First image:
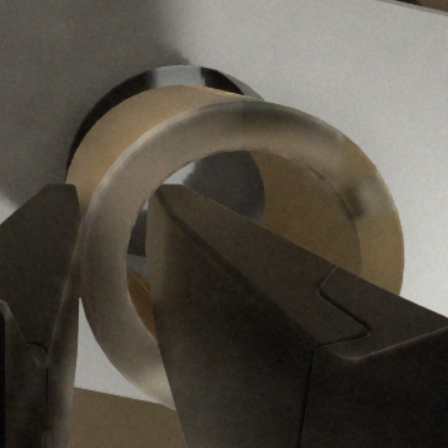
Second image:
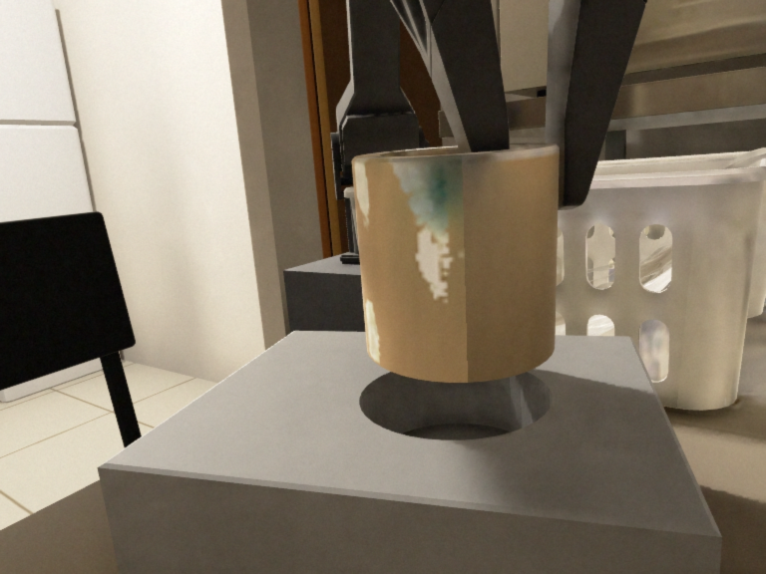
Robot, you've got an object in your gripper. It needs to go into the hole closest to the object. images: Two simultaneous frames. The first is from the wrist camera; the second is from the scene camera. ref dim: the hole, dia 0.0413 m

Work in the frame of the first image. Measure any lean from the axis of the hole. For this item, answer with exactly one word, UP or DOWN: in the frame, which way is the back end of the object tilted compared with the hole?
UP
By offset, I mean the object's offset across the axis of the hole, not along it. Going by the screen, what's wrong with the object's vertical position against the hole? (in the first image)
It's low
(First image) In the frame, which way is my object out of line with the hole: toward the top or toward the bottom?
bottom
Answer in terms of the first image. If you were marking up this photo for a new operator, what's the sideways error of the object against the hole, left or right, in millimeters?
Left, 2 mm
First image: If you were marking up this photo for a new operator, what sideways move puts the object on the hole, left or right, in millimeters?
Right, 2 mm
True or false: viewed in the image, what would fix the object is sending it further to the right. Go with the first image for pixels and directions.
True
